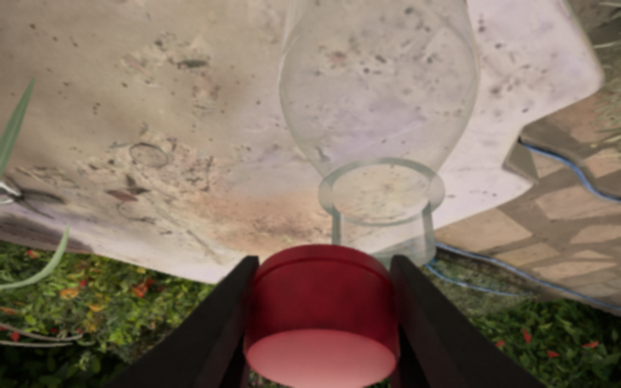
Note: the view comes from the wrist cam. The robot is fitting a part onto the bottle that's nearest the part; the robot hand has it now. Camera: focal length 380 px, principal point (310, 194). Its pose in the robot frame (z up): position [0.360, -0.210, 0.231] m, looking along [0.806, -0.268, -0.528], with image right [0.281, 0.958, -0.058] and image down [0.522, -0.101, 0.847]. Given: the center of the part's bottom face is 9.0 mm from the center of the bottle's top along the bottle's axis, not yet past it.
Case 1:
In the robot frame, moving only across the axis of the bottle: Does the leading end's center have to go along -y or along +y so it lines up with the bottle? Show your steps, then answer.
Move right ≈ 14.1 mm, along [0.19, 0.98, 0.00]
Move farther from the camera ≈ 1.4 mm, along [0.98, -0.19, 0.00]
y: 14.1 × 0.98 + 1.4 × -0.19 = 13.6 mm
So: +y

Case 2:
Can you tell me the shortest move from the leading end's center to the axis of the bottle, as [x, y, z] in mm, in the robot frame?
[4.0, 13.6, 0.0]

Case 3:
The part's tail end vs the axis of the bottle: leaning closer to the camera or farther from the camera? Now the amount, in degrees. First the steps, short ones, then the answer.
Leading end at (322, 286)
10 mm back along its center line: (321, 327)
If it were straight, that would be at (320, 331)
The difference has a component of 2.7 px closer to the camera
At about 1.12 px/mm, that's 2.7 / 1.12 = 2.4 mm
Its tail end leans asin(2.4 / 10) = 14° that way, so its leading end points farther from the camera
So: 14° closer

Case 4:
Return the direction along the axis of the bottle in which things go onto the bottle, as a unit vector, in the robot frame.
[0.00, 0.00, -1.00]

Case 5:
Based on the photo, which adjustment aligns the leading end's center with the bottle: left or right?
Right

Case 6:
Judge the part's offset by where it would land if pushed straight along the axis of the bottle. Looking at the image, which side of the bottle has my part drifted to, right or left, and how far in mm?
Left, 14.1 mm

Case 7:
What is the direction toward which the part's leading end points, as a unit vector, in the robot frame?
[0.23, -0.08, -0.97]
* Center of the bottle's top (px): (382, 253)
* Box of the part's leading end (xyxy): [254, 243, 392, 319]
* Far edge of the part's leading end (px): (326, 319)
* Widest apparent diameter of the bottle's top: 105 px
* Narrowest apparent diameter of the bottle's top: 41 px
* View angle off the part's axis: 58°
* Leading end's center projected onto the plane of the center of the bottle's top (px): (324, 250)
